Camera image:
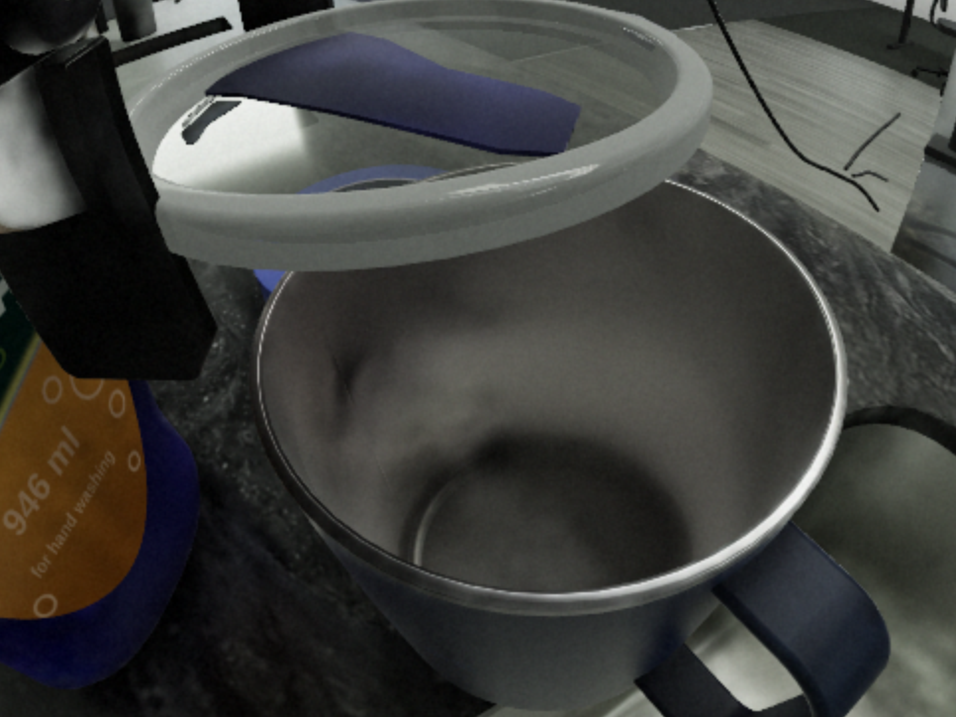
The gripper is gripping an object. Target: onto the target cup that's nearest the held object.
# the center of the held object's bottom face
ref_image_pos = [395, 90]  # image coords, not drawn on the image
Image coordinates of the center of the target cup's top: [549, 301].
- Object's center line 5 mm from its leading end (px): [391, 61]
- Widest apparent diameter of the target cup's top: 604 px
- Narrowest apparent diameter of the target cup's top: 446 px
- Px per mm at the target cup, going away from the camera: 4.7
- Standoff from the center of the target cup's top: 23 mm
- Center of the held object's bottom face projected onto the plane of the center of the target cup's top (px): [411, 213]

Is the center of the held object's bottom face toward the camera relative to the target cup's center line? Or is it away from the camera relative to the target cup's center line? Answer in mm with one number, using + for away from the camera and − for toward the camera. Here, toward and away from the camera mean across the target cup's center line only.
+27

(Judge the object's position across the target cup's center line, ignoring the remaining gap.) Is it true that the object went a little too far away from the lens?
Yes

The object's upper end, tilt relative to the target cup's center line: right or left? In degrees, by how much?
0°
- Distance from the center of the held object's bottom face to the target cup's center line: 34 mm
